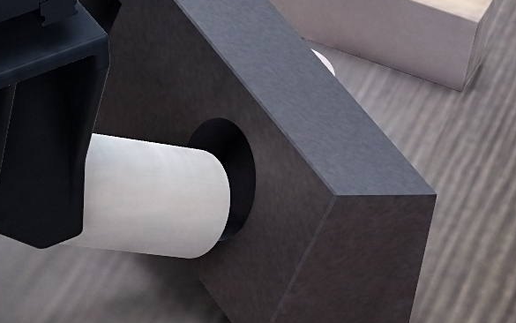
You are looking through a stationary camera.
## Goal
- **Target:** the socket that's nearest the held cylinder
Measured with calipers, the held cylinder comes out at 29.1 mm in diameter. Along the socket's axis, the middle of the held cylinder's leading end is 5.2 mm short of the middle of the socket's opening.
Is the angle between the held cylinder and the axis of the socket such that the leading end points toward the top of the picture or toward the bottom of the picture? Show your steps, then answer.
Leading end at (194, 204)
30 mm back along its center line: (106, 192)
If it were straight, that would be at (101, 205)
The difference has a component of 12.5 px toward the top of the picture
At about 3.87 px/mm, that's 12.5 / 3.87 = 3.2 mm
Its back end leans asin(3.2 / 30) = 6° that way, so its leading end points toward the bottom of the picture
Answer: Down
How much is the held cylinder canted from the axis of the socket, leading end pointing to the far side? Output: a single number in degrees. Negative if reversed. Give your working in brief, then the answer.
Leading end at (194, 204)
30 mm back along its center line: (106, 192)
If it were straight, that would be at (101, 205)
The difference has a component of 4.6 px to the near side
At about 2.21 px/mm, that's 4.6 / 2.21 = 2.1 mm
Its back end leans asin(2.1 / 30) = 4° that way, so its leading end points to the far side
Answer: +4
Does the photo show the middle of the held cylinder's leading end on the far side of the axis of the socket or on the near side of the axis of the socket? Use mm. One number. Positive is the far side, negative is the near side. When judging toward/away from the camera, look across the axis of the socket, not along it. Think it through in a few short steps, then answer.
Leading end at (194, 204), socket at (217, 179)
Gap along the axis ≈ 5.2 mm
Pushed straight in, it lands at (209, 203)
Its miss has a component of 8.2 px to the far side
Scale that way ≈ 2.27 px/mm
Offset = 8.2 / 2.27 = 3.6 mm
Answer: +3.6
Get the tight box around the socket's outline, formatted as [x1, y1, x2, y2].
[180, 117, 255, 240]
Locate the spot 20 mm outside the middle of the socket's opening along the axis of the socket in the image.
(157, 179)
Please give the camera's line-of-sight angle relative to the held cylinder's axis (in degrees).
49
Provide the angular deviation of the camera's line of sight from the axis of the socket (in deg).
52
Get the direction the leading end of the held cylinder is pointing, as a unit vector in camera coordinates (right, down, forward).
[0.74, 0.11, 0.66]
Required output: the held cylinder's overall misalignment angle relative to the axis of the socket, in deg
7
